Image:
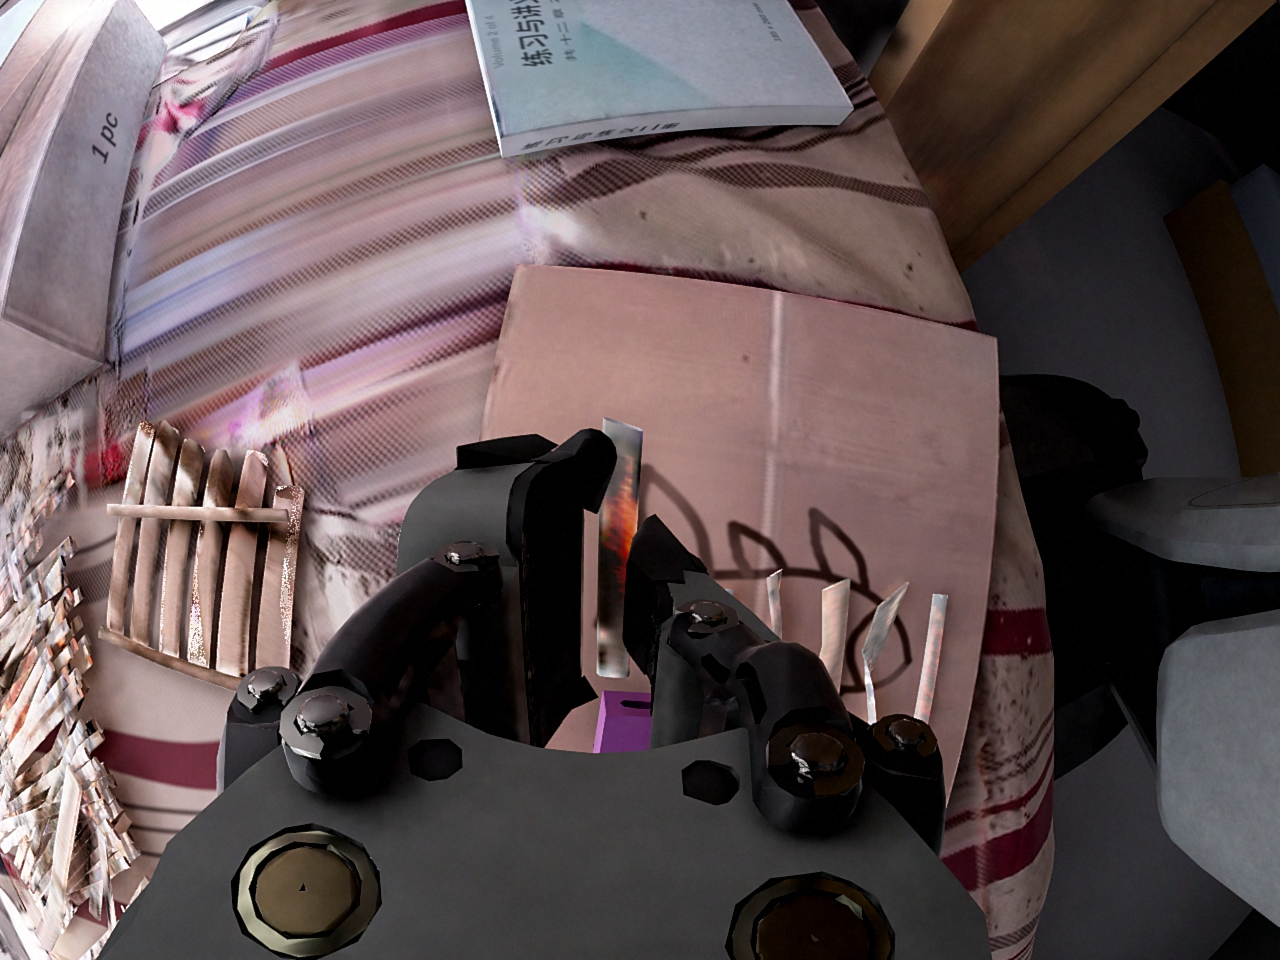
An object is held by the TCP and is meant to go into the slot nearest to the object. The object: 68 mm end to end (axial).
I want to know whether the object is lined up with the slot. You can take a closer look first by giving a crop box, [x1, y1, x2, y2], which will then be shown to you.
[500, 550, 700, 750]
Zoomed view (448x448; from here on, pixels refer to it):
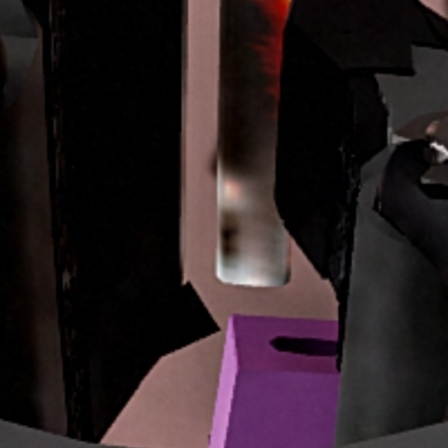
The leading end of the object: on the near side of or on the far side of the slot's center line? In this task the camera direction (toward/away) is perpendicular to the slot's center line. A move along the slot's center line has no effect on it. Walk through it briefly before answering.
Leading end at [253, 281], slot at [309, 346]
Gap along the axis ≈ 8.6 mm
Pushed straight in, it lands at [243, 338]
Its miss has a component of 3.7 px to the near side
Scale that way ≈ 4.79 px/mm
Offset = 3.7 / 4.79 = 0.8 mm
Answer: near side
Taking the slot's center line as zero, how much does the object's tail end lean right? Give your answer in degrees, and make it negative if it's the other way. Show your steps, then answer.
Leading end at [253, 281]
30 mm back along its center line: [264, 62]
If it were straight, that would be at [291, 51]
The difference has a component of 23.9 px left
At about 9.42 px/mm, that's 23.9 / 9.42 = 2.5 mm
Its tail end leans asin(2.5 / 30) = 5° that way, so its leading end points right
Answer: -5
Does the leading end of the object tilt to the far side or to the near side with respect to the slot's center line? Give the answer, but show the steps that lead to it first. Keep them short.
If it were straight, the object would be seen about 56° from end-on
It's seen about 50° from end-on
Its tail end leans 56 - 50 = 6° to the near side, so its leading end points to the far side
Answer: far side
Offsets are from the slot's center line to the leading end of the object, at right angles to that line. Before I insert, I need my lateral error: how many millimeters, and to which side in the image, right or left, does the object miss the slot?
8.0 mm, left
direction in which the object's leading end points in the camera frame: [-0.06, 0.94, 0.34]
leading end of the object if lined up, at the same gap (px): [321, 289]
